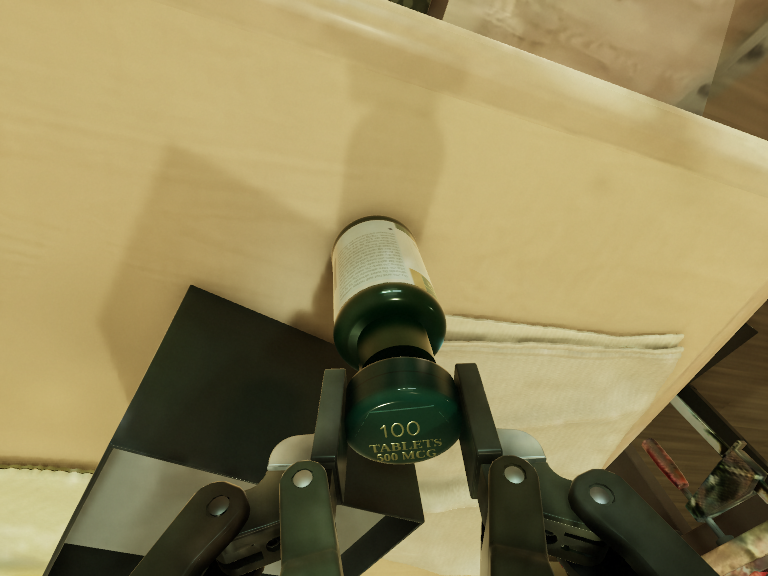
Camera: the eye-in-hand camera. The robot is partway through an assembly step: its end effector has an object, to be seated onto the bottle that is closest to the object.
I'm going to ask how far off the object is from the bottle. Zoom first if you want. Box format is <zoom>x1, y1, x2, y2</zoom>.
<zoom>270, 290, 490, 510</zoom>
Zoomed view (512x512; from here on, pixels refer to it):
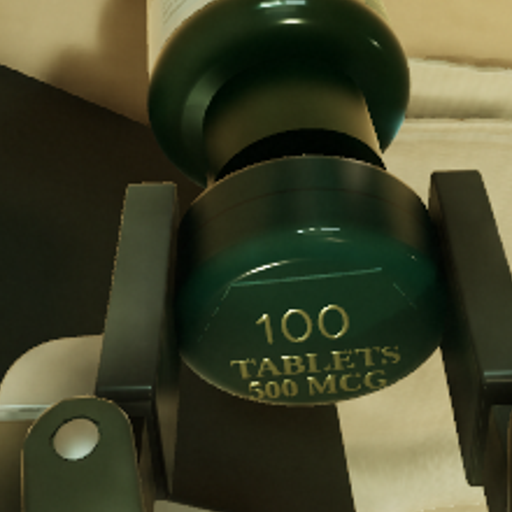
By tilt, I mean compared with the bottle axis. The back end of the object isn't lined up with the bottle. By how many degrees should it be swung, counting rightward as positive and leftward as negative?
+4°
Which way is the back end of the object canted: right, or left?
It's canted left.
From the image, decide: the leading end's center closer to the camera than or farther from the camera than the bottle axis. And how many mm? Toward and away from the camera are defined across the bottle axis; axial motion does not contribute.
6 mm closer
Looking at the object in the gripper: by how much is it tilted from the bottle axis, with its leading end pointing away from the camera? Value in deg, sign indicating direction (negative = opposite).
-1
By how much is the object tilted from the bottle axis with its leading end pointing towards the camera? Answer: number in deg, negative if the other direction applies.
1
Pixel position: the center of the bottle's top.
(299, 196)
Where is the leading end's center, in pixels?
(304, 244)
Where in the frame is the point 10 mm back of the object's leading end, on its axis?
(309, 299)
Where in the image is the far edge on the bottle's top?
(311, 256)
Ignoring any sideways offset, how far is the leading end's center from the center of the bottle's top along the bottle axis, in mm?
15 mm
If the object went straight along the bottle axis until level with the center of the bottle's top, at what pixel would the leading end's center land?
(290, 172)
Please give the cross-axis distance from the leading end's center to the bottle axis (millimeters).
6
